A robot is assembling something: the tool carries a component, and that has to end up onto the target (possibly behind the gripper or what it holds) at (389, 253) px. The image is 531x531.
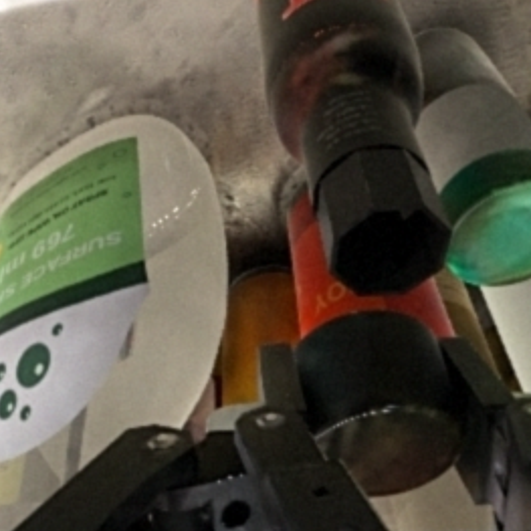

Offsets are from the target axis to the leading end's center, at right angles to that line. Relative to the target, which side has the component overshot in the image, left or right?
Left
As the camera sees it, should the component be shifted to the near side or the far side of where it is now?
the near side
